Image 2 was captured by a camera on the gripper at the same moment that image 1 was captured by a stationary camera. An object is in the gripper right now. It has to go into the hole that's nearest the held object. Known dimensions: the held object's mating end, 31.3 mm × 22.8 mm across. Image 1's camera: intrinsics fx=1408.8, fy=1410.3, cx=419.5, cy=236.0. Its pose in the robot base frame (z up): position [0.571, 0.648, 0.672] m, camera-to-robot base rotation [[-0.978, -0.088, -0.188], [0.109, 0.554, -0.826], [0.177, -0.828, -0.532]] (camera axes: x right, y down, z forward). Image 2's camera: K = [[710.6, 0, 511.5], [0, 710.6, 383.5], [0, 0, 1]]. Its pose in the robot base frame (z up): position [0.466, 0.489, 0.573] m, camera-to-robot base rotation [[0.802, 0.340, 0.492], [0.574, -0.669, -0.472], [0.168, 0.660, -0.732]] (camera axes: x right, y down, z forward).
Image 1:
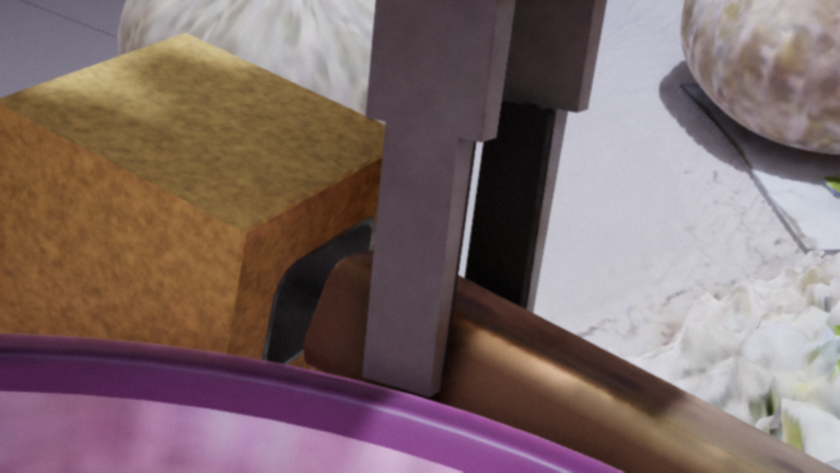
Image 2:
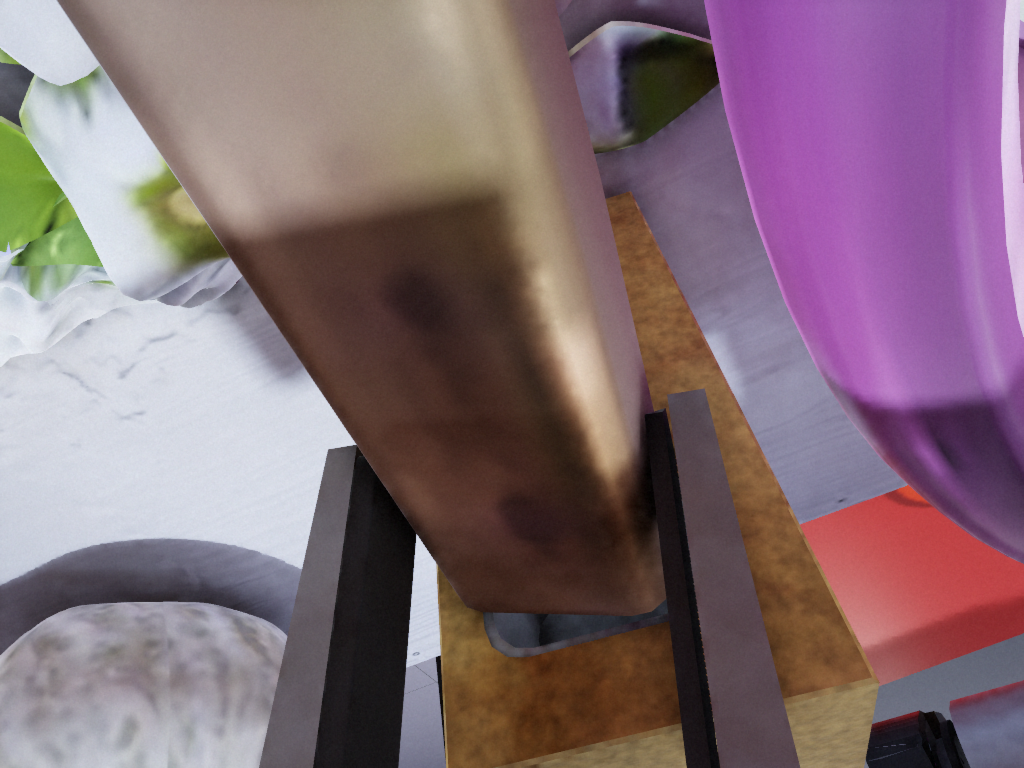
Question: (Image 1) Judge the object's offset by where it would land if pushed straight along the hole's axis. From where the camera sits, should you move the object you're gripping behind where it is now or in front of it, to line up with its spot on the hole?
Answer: In front
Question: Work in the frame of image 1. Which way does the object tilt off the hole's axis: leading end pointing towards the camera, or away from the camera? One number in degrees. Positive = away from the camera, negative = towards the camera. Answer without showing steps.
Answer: -1
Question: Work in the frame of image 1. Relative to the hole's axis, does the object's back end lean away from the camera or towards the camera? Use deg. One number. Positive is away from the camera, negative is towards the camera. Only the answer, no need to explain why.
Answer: 1
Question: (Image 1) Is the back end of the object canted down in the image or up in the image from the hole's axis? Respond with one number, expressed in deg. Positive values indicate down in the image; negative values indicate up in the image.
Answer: 0
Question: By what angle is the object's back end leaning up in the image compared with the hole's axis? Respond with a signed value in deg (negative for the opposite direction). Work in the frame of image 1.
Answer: 0
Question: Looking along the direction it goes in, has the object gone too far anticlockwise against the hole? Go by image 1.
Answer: No
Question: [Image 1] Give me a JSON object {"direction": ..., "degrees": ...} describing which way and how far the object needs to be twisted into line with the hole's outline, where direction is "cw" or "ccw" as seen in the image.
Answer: {"direction": "ccw", "degrees": 17}
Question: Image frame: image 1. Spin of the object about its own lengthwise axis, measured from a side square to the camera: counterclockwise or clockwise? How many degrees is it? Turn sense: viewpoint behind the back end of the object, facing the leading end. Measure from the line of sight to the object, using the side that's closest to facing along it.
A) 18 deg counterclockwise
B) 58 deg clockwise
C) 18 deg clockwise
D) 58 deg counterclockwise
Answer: A
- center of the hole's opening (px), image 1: (320, 294)
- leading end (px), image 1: (349, 299)
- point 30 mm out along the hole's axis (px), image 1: (451, 363)
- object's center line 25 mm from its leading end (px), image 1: (459, 357)
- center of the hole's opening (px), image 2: (590, 557)
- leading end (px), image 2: (566, 545)
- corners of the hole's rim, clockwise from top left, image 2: (482, 521), (671, 469), (719, 600), (497, 656)
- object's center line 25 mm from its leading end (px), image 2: (518, 437)
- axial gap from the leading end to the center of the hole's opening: 5.1 mm
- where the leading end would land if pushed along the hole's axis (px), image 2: (574, 563)
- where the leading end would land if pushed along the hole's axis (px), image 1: (328, 288)
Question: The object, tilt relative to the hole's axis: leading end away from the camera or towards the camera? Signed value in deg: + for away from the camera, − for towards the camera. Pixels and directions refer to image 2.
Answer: -1
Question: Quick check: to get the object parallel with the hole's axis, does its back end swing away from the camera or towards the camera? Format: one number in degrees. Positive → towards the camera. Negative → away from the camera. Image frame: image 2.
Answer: 1
